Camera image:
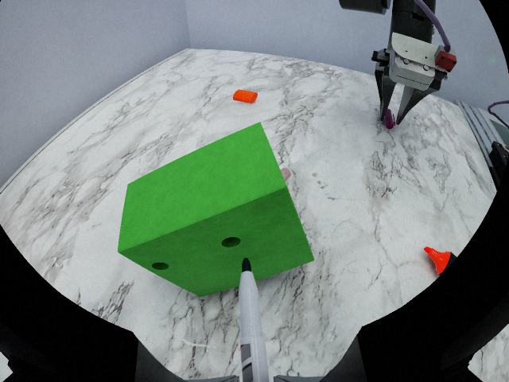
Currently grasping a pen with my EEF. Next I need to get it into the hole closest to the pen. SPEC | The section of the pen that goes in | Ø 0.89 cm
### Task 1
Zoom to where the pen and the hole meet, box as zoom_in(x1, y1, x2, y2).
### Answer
zoom_in(180, 230, 280, 330)
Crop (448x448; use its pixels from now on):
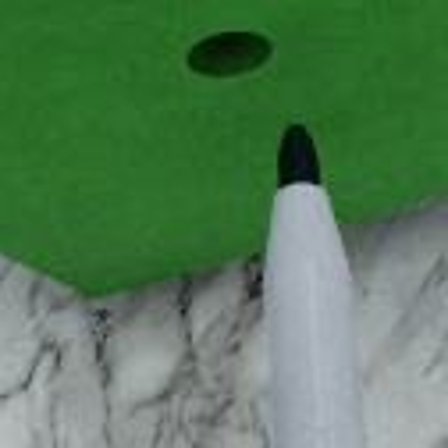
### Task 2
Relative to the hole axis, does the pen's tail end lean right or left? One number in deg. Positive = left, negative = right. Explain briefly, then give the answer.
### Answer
Leading end at [295, 124]
30 mm back along its center line: [315, 385]
If it were straight, that would be at [353, 385]
The difference has a component of 36.9 px left
At about 10.35 px/mm, that's 36.9 / 10.35 = 3.6 mm
Its tail end leans asin(3.6 / 30) = 7° that way, so its leading end points right
Answer: 7
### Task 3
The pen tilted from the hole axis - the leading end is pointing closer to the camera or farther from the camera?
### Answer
farther
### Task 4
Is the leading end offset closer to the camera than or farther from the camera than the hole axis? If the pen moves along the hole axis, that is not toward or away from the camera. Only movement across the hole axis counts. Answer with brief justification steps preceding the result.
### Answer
Leading end at [295, 124], hole at [229, 55]
Gap along the axis ≈ 9.2 mm
Pushed straight in, it lands at [280, 53]
Its miss has a component of 7.6 px farther from the camera
Scale that way ≈ 4.43 px/mm
Offset = 7.6 / 4.43 = 1.7 mm
Answer: farther
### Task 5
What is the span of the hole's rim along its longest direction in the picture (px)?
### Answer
86 px
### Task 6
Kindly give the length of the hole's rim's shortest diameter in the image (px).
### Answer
43 px
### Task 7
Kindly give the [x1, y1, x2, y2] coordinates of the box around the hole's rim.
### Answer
[186, 31, 271, 76]
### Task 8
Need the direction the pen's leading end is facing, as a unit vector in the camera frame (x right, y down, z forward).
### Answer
[-0.08, -0.69, 0.71]
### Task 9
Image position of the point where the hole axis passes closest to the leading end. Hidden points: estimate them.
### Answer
[242, 127]
